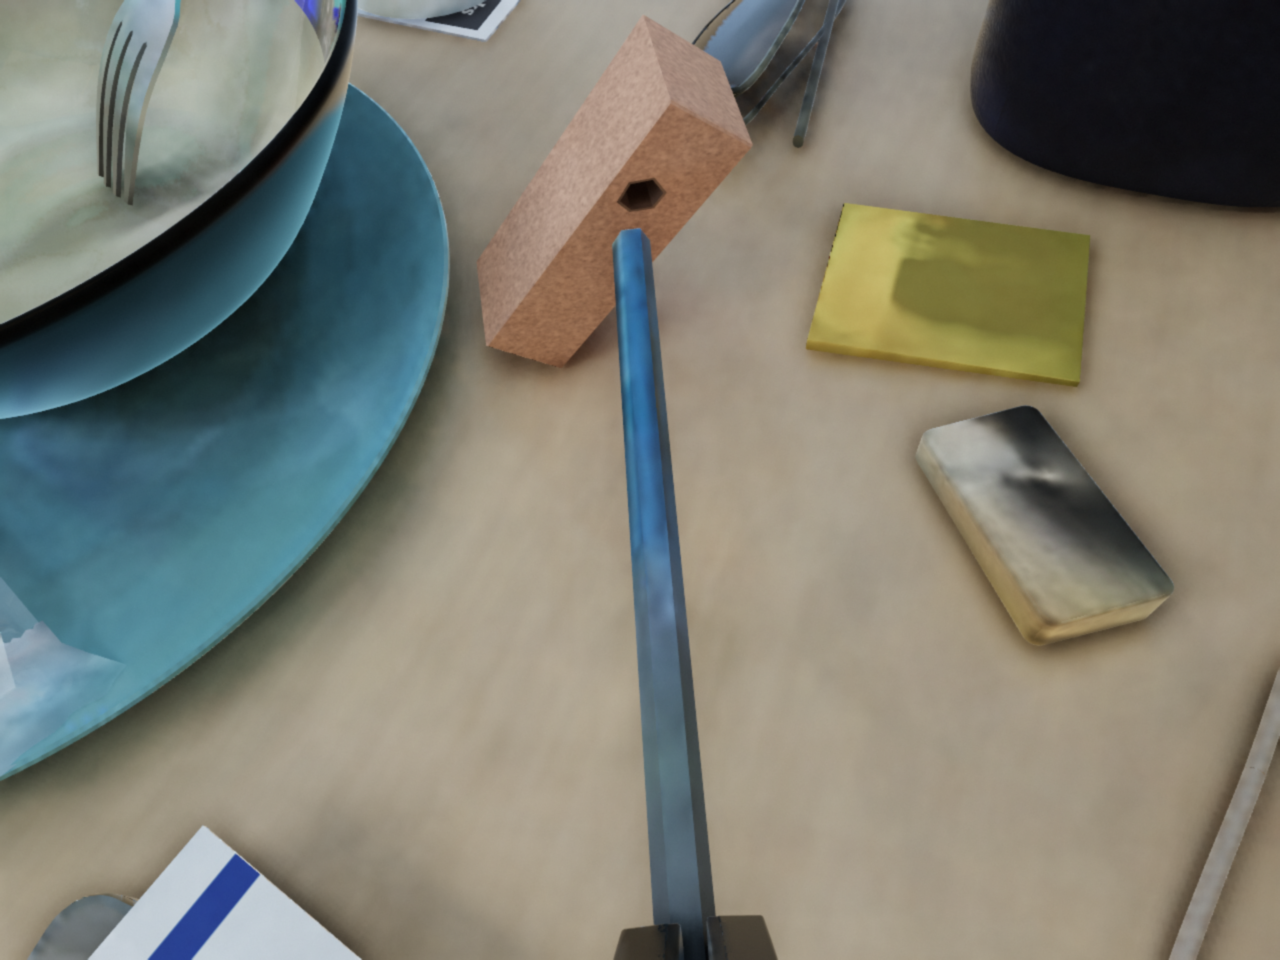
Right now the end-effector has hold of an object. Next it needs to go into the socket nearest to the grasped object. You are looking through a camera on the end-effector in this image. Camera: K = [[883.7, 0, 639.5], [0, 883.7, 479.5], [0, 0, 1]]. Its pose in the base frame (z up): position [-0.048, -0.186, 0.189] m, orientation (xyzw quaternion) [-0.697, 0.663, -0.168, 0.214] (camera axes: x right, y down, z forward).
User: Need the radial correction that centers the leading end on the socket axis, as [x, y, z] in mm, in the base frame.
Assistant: [1.4, -5.5, -7.3]
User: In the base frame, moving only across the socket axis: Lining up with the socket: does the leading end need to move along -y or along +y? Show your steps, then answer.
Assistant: Move right ≈ 4.6 mm, along [0.24, -0.96, 0.14]
Move farther from the camera ≈ 8.1 mm, along [0.03, -0.14, -0.99]
y: 4.6 × -0.96 + 8.1 × -0.14 = -5.6 mm
So: -y
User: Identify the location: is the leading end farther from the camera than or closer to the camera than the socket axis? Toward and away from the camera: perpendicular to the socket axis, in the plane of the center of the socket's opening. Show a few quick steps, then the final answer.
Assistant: Leading end at (631, 239), socket at (641, 195)
Gap along the axis ≈ 20.7 mm
Pushed straight in, it lands at (614, 172)
Its miss has a component of 29.7 px closer to the camera
Scale that way ≈ 3.68 px/mm
Offset = 29.7 / 3.68 = 8.1 mm
So: closer
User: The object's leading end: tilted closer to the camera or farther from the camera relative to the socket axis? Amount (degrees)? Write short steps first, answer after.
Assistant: If it were straight, the object would be seen about 44° from end-on
It's seen about 41° from end-on
Its tail end leans 44 - 41 = 3° closer to the camera, so its leading end points farther from the camera
So: 3° farther
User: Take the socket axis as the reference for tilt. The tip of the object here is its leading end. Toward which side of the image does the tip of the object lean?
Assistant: Right
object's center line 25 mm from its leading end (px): (638, 329)
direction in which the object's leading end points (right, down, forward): [-0.06, -0.83, 0.56]
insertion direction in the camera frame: [-0.18, -0.83, 0.52]
